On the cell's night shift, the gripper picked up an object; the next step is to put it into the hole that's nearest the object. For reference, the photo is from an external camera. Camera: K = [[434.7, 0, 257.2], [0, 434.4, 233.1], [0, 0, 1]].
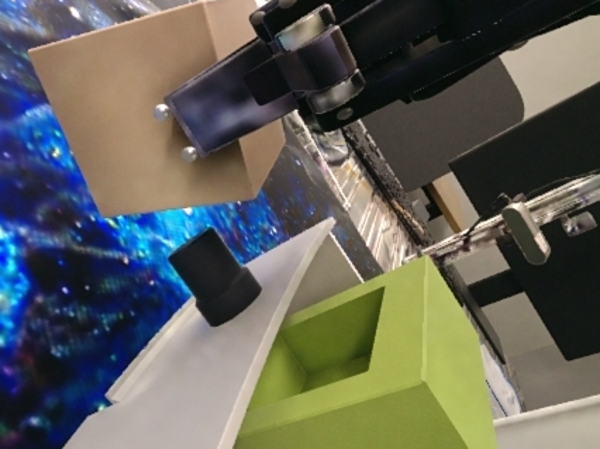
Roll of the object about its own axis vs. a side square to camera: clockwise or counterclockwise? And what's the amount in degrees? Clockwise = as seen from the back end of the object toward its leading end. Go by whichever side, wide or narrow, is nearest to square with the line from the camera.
Clockwise, 25.8°

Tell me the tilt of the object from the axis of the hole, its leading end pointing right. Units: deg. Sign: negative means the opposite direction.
-15.8

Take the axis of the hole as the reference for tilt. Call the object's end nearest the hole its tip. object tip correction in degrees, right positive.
15.8

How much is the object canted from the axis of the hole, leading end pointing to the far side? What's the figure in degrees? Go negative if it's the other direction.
22.4

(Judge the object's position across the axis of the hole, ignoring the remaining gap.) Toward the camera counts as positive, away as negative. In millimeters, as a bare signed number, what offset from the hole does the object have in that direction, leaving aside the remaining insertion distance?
-3

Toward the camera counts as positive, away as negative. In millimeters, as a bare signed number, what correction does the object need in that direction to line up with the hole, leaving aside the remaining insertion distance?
3

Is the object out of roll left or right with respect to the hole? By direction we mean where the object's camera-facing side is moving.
Right
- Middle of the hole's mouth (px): (311, 347)
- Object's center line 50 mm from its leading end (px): (160, 45)
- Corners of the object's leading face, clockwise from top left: (101, 219), (166, 161), (286, 142), (255, 200)
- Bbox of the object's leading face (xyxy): [101, 142, 286, 219]
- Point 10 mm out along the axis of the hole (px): (298, 328)
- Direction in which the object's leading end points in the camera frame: [0.23, 0.86, 0.45]
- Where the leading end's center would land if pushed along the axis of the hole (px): (313, 342)
